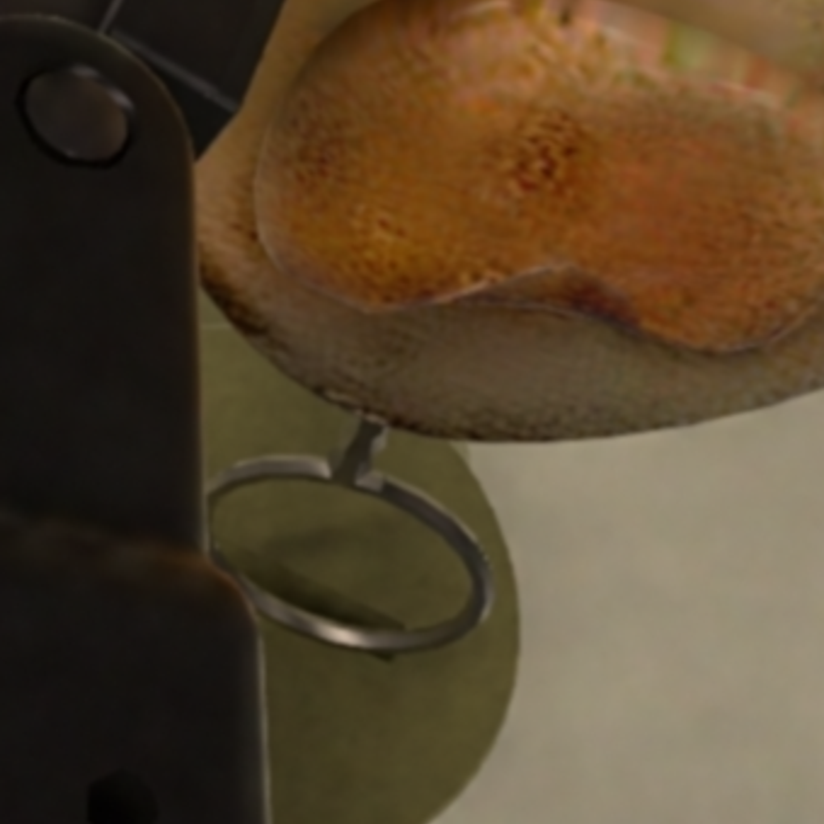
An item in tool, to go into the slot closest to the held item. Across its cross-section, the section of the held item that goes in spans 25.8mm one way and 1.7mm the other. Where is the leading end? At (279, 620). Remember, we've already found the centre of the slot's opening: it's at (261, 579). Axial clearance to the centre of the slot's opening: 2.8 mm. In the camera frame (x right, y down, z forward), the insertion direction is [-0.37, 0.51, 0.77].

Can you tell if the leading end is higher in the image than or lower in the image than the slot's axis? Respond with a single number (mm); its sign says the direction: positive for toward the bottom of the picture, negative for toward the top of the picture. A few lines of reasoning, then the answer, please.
Leading end at (279, 620), slot at (261, 579)
Gap along the axis ≈ 2.8 mm
Pushed straight in, it lands at (269, 631)
Its miss has a component of 50.9 px toward the bottom of the picture
Scale that way ≈ 10.8 px/mm
Offset = 50.9 / 10.8 = 4.7 mm
Final answer: 4.7

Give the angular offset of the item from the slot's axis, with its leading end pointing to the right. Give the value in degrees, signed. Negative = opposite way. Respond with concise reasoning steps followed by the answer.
Leading end at (279, 620)
50 mm back along its center line: (552, 339)
If it were straight, that would be at (519, 361)
The difference has a component of 35.1 px to the right
At about 13.38 px/mm, that's 35.1 / 13.38 = 2.6 mm
Its back end leans asin(2.6 / 50) = 3° that way, so its leading end points to the left
Final answer: -3

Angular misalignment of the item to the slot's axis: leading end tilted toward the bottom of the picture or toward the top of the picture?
Down

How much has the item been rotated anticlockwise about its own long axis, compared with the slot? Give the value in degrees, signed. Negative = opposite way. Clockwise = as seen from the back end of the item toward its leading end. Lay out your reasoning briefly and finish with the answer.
Across its leading end, its midline runs from (219, 591) to (339, 649)
Matched to the slot, that would run from (220, 590) to (338, 649)
So it's rolled about 0°
Final answer: 0

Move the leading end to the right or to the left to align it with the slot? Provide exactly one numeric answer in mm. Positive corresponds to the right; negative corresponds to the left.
-0.9

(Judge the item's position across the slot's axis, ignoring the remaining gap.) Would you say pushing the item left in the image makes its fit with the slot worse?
No

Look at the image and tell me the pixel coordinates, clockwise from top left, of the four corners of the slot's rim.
(124, 490), (410, 626), (397, 667), (107, 530)

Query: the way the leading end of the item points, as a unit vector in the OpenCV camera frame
[-0.42, 0.54, 0.73]
